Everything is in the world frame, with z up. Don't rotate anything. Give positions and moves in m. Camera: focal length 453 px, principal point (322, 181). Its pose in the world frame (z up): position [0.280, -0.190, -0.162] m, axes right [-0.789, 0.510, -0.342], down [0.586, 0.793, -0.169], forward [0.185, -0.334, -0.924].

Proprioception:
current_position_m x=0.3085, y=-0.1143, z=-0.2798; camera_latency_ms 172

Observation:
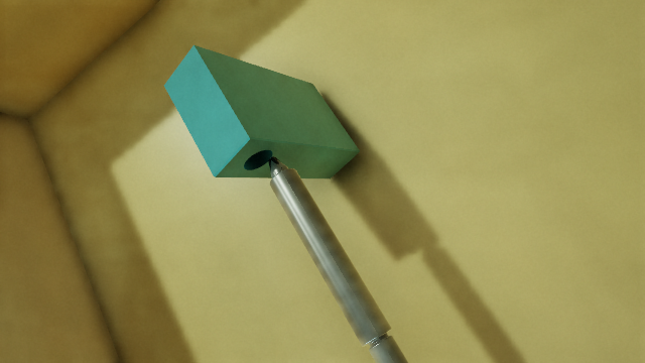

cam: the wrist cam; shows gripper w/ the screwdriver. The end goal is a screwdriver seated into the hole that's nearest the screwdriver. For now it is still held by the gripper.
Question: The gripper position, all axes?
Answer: x=0.3085, y=-0.1143, z=-0.2798

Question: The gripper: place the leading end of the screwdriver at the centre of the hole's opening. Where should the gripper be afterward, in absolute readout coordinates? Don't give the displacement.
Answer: x=0.3124, y=-0.1167, z=-0.2809
